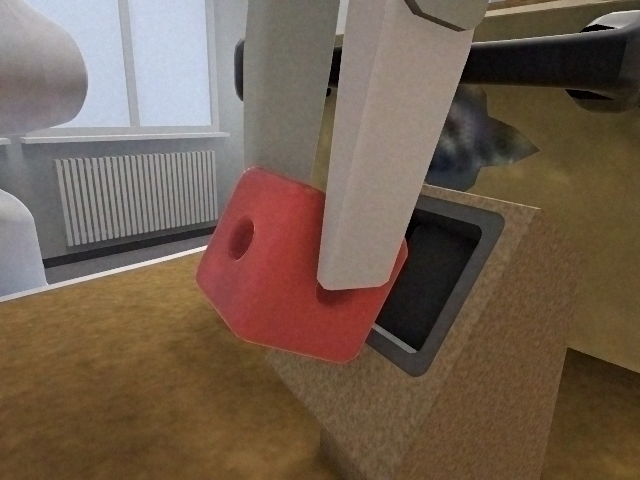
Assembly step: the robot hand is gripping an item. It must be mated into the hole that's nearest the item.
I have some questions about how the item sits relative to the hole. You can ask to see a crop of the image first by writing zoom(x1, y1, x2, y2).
zoom(200, 100, 580, 480)
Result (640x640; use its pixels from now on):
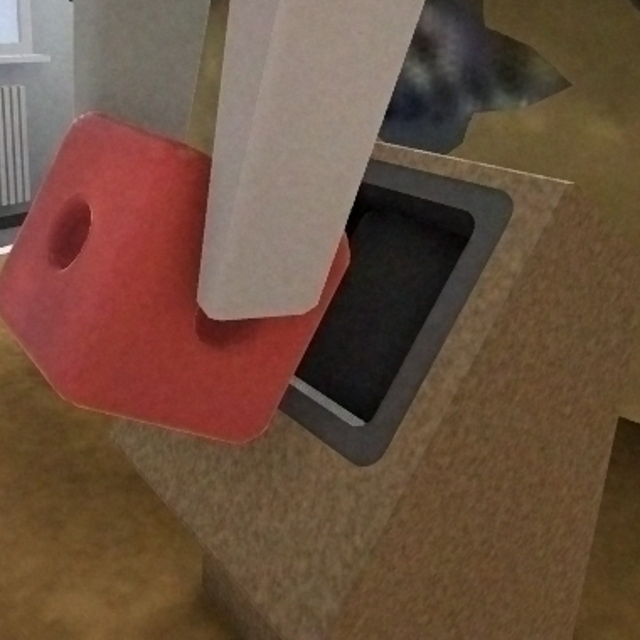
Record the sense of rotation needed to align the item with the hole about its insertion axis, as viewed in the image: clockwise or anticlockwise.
anticlockwise
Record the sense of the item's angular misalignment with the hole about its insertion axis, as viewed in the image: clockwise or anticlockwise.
clockwise
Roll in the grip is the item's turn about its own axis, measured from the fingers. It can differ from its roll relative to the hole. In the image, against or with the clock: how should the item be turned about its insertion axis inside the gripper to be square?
against the clock
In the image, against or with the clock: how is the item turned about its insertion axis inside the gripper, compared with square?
with the clock
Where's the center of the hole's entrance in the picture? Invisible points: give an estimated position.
(340, 285)
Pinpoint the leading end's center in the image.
(247, 306)
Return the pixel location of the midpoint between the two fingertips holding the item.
(179, 267)
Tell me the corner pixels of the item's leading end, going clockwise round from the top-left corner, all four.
(236, 187), (367, 243), (262, 453), (154, 355)
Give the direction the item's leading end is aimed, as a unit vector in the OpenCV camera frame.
[0.74, 0.34, 0.59]
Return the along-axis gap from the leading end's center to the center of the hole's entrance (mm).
16 mm
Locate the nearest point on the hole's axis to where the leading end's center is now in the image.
(278, 247)
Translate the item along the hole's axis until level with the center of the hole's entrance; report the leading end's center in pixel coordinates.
(311, 340)
